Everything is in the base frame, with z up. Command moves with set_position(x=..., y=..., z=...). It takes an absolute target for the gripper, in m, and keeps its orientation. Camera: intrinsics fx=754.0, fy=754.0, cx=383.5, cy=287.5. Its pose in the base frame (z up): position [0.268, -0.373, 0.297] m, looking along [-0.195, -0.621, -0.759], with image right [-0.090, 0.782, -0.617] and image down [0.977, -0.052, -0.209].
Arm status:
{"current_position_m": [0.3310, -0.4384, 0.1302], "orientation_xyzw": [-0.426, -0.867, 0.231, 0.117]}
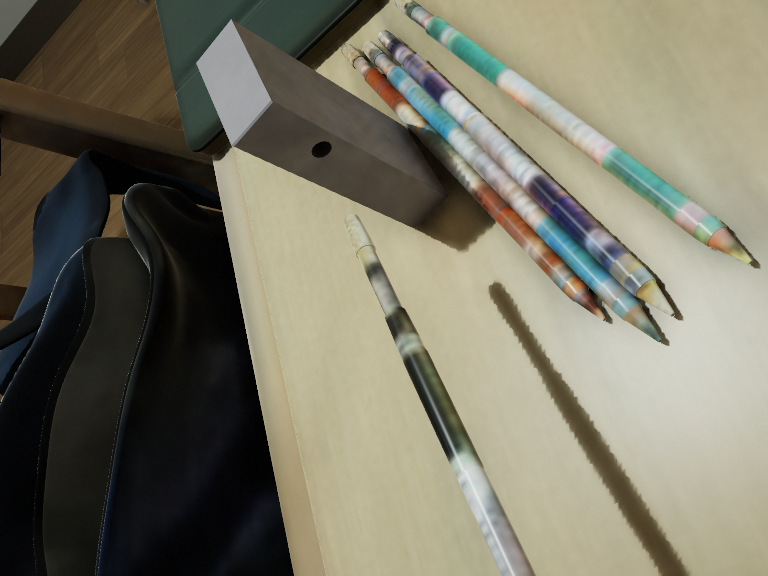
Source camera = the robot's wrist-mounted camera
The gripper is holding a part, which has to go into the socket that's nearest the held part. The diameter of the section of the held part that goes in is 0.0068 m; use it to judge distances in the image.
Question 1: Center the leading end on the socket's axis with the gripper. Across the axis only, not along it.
set_position(x=0.3281, y=-0.4344, z=0.1353)

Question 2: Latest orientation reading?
[-0.426, -0.867, 0.231, 0.117]
